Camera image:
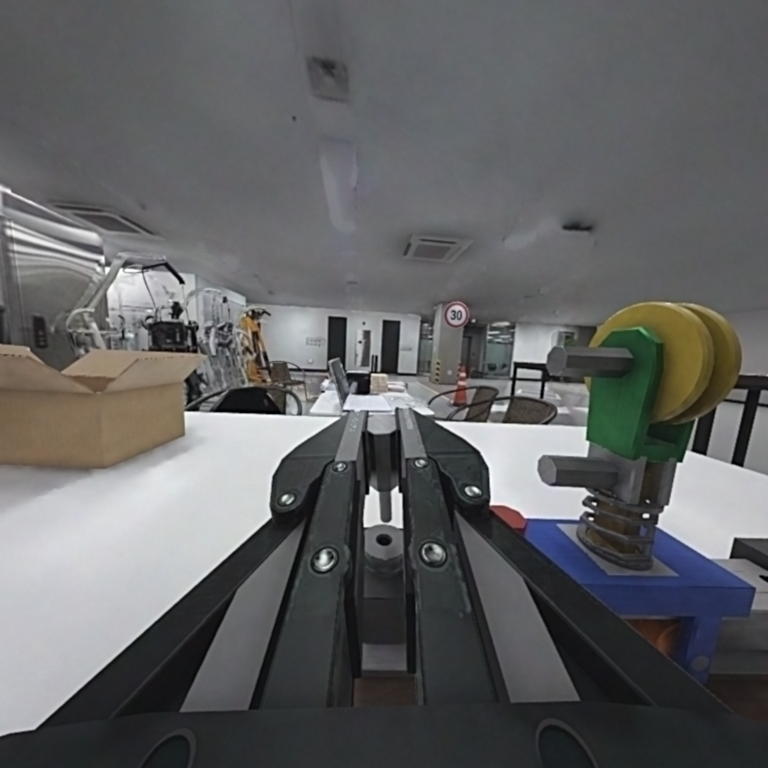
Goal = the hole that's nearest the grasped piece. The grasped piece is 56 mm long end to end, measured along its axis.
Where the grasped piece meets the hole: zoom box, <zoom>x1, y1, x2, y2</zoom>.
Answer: <zoom>330, 450, 460, 580</zoom>
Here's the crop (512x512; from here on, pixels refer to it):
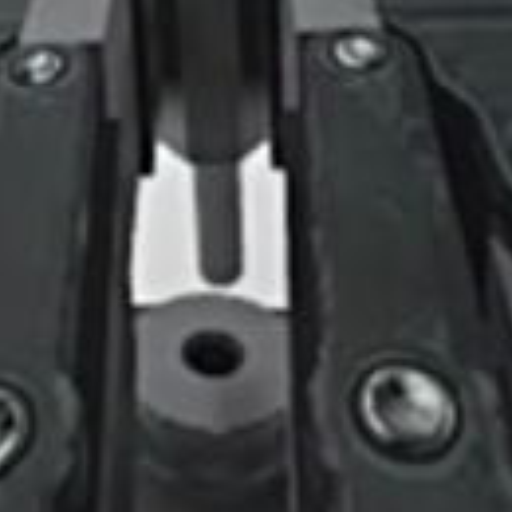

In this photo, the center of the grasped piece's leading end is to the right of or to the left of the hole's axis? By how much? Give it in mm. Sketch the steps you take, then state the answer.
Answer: Lower end at (221, 271), hole at (213, 353)
Gap along the axis ≈ 13.4 mm
Pushed straight in, it lands at (216, 369)
Its miss has a component of 3.9 px right
Scale that way ≈ 7.84 px/mm
Offset = 3.9 / 7.84 = 0.5 mm
So: Right, 0.5 mm

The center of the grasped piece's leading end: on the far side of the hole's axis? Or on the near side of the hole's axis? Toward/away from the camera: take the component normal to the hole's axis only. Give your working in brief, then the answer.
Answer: Lower end at (221, 271), hole at (213, 353)
Gap along the axis ≈ 13.4 mm
Pushed straight in, it lands at (216, 369)
Its miss has a component of 15.9 px to the near side
Scale that way ≈ 5.87 px/mm
Offset = 15.9 / 5.87 = 2.7 mm
So: Near side

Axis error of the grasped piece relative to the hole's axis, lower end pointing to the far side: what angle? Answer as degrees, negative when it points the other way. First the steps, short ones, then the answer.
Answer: If it were straight, the grasped piece would be seen about 55° from end-on
It's seen about 37° from end-on
Its top leans 55 - 37 = 18° to the near side, so its lower end points to the far side
So: 18

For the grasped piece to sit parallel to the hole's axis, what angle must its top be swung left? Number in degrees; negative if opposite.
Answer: -4

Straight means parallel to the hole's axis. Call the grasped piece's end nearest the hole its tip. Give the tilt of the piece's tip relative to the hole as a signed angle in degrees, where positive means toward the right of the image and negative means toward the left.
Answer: +4°
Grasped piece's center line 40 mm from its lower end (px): (209, 19)
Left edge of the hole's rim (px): (184, 351)
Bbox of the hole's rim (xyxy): [185, 333, 241, 374]
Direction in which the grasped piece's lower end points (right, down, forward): [0.04, 0.91, 0.42]
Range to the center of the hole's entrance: 14.9 cm
